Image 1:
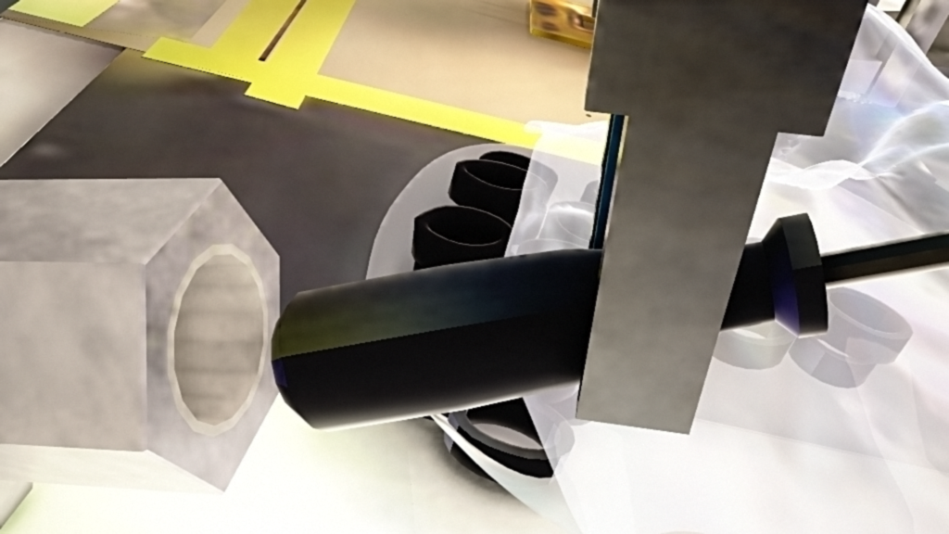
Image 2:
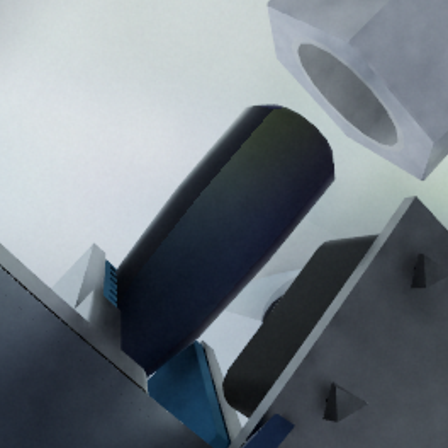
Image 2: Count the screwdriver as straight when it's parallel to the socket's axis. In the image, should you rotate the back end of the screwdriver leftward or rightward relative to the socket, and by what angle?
Leftward, 4°
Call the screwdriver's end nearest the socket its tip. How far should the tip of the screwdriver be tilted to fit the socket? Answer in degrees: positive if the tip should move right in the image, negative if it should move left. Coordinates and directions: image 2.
+4°
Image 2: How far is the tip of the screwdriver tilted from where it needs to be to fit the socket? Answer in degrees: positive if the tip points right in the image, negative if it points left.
-4°
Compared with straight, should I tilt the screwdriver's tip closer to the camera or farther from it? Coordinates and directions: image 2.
Closer to the camera.
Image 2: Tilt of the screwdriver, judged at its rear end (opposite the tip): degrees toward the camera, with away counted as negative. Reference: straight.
12°
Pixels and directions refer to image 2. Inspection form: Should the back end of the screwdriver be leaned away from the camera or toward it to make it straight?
The back end should be leaned 12° away from the camera.
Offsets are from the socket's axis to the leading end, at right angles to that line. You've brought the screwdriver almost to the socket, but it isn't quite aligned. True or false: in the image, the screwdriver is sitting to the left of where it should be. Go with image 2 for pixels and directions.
True
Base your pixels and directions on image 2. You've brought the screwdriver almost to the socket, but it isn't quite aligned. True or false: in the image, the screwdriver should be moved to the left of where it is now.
False
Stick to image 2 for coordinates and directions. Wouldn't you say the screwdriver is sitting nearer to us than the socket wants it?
No
